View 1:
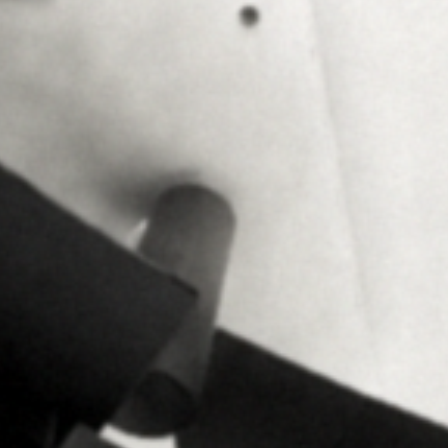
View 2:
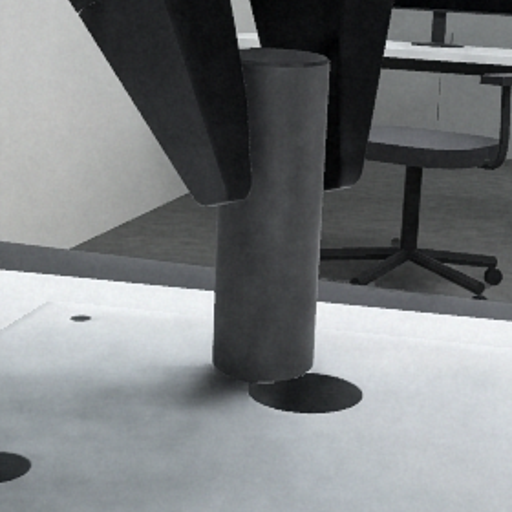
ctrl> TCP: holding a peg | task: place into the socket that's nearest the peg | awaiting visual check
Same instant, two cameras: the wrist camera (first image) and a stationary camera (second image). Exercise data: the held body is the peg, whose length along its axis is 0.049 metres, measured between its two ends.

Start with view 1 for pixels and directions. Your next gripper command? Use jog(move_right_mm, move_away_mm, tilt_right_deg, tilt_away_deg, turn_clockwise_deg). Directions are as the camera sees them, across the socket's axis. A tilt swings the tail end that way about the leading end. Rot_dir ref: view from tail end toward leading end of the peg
jog(-3.3, 10.0, 5, -2, 0)
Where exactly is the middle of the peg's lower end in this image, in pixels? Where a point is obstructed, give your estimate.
(194, 218)
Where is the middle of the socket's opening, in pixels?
(170, 253)
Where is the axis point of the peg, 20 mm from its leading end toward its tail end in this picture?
(175, 283)
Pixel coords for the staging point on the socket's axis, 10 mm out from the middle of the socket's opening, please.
(165, 283)
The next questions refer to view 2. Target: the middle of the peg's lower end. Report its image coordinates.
(263, 362)
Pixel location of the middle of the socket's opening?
(305, 391)
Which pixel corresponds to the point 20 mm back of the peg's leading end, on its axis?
(268, 242)
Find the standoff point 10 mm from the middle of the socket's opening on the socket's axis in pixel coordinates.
(309, 327)
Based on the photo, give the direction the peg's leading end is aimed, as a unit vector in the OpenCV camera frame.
[-0.06, 0.97, 0.23]
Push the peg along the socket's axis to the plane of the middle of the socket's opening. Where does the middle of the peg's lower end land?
(262, 371)
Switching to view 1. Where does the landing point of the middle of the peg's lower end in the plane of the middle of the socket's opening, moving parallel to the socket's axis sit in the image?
(194, 214)
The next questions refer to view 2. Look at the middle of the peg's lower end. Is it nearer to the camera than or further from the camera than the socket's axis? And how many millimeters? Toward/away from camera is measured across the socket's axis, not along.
8 mm further
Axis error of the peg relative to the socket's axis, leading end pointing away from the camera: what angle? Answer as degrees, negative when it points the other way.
5
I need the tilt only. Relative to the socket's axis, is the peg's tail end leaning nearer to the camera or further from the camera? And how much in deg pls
5° nearer
